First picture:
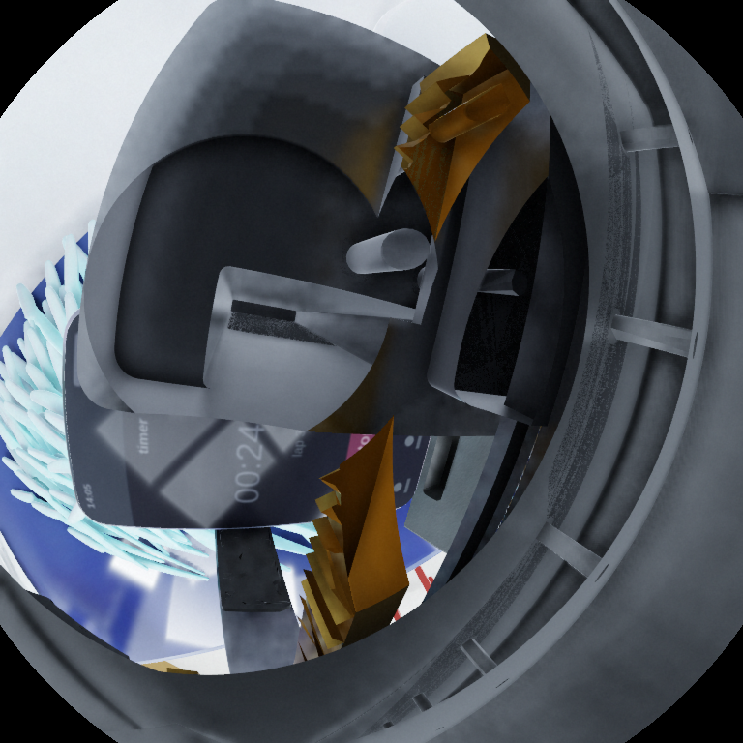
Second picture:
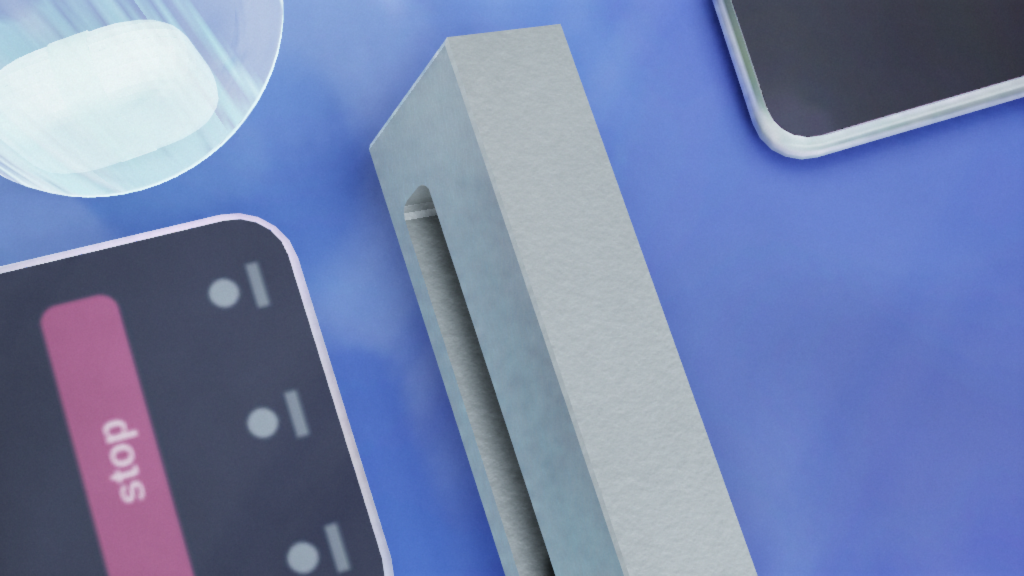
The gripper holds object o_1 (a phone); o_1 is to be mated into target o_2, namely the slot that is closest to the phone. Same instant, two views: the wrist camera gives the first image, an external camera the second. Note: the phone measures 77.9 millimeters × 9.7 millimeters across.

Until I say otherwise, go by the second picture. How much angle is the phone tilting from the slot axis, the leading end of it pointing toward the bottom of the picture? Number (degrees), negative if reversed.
-2.9
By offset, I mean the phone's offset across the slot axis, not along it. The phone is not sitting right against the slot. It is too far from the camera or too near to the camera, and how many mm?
Too near to the camera, by 1.7 mm.
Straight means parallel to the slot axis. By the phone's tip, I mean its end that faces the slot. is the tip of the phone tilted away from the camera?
no
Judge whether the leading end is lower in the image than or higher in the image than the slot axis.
higher
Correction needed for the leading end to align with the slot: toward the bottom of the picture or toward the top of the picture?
down
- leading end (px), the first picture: (425, 436)
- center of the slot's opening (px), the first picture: (448, 434)
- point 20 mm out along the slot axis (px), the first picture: (428, 438)
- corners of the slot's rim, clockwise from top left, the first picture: (455, 361), (477, 366), (439, 502), (421, 492)
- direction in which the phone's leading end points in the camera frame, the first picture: [0.83, 0.10, 0.55]
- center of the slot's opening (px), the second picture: (478, 396)
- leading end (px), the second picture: (342, 407)
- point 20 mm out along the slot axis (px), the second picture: (379, 419)
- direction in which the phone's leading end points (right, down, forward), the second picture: [0.93, -0.24, 0.29]
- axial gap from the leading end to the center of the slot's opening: 27.1 mm
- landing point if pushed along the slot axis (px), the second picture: (478, 377)
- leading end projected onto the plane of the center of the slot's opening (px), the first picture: (453, 431)
